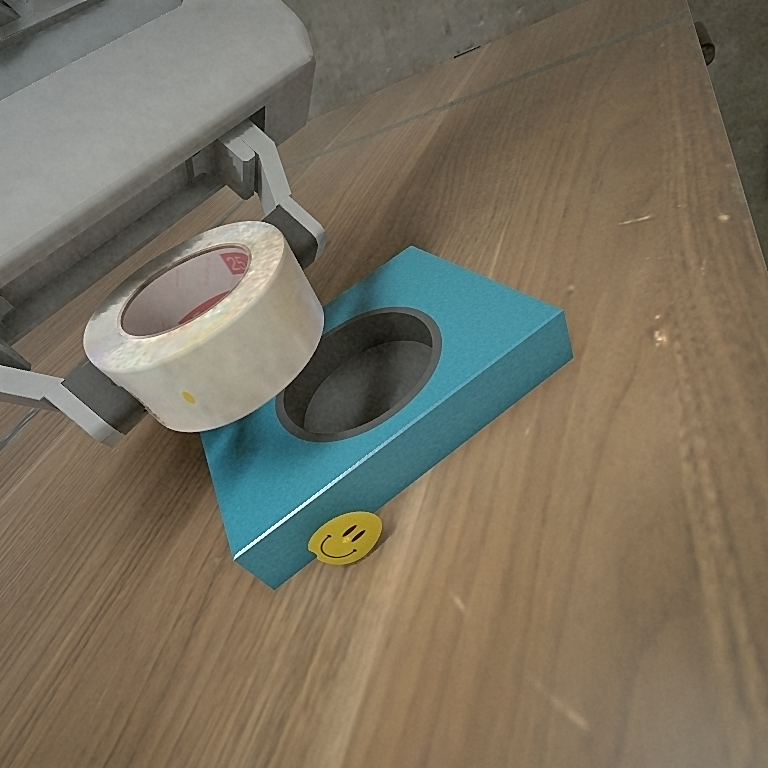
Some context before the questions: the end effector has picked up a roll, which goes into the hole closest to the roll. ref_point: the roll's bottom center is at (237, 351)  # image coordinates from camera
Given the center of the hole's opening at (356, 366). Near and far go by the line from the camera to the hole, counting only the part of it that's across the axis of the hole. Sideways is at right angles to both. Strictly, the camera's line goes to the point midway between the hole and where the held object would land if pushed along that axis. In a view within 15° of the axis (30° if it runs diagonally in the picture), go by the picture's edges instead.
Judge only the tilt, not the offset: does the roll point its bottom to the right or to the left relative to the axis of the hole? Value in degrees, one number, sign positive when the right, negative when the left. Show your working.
Bottom at (237, 351)
20 mm back along its center line: (202, 307)
If it were straight, that would be at (199, 305)
The difference has a component of 2.8 px to the right
At about 3.25 px/mm, that's 2.8 / 3.25 = 0.9 mm
Its tail end leans asin(0.9 / 20) = 3° that way, so its bottom points to the left
Answer: -3
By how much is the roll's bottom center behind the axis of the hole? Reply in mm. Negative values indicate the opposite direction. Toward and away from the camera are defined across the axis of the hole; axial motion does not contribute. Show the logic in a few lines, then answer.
Bottom at (237, 351), hole at (356, 366)
Gap along the axis ≈ 38.8 mm
Pushed straight in, it lands at (296, 422)
Its miss has a component of 10.6 px toward the viewer
Scale that way ≈ 1.43 px/mm
Offset = 10.6 / 1.43 = 7.4 mm
Answer: -7.4
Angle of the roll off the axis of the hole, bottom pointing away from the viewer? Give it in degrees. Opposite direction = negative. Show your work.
Bottom at (237, 351)
20 mm back along its center line: (202, 307)
If it were straight, that would be at (199, 305)
The difference has a component of 2.6 px toward the viewer
At about 1.1 px/mm, that's 2.6 / 1.1 = 2.4 mm
Its tail end leans asin(2.4 / 20) = 7° that way, so its bottom points away from the viewer
Answer: 7
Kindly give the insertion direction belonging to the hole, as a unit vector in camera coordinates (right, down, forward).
[0.40, 0.68, 0.62]
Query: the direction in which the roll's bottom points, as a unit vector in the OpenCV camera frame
[0.31, 0.64, 0.70]
